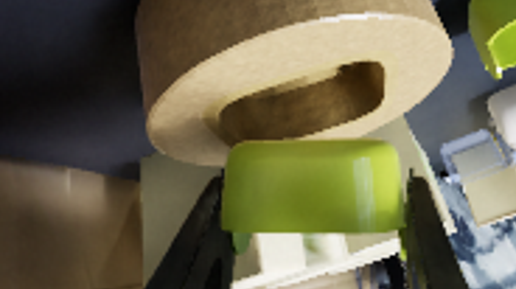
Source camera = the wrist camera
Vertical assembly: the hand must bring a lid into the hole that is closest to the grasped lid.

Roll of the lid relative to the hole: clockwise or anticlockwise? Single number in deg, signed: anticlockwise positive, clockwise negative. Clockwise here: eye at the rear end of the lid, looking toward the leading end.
8

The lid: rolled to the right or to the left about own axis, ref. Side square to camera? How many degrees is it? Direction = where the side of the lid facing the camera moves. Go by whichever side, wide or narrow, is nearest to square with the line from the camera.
left, 13°

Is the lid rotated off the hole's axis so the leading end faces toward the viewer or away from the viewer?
toward

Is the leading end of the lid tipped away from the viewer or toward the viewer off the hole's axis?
toward

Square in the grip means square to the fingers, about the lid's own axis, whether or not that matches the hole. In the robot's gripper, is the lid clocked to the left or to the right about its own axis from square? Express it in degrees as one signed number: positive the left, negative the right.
7

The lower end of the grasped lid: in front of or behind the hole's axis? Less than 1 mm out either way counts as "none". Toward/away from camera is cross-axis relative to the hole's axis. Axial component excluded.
in front

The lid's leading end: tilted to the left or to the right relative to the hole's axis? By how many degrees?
right, 16°

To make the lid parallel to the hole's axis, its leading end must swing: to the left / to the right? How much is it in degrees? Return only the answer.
left, 16°

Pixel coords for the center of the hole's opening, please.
[308, 109]

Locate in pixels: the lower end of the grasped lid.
[316, 139]

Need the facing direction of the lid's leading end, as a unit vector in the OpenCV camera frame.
[-0.02, -0.98, 0.17]

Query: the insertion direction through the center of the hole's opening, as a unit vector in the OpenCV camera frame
[-0.28, -0.86, 0.43]

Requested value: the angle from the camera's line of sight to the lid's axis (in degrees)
88°

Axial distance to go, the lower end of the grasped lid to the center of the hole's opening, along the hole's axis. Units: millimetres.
10.5 mm

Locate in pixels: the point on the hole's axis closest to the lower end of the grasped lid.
[318, 142]

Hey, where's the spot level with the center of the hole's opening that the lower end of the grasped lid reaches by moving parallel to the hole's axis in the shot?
[306, 106]
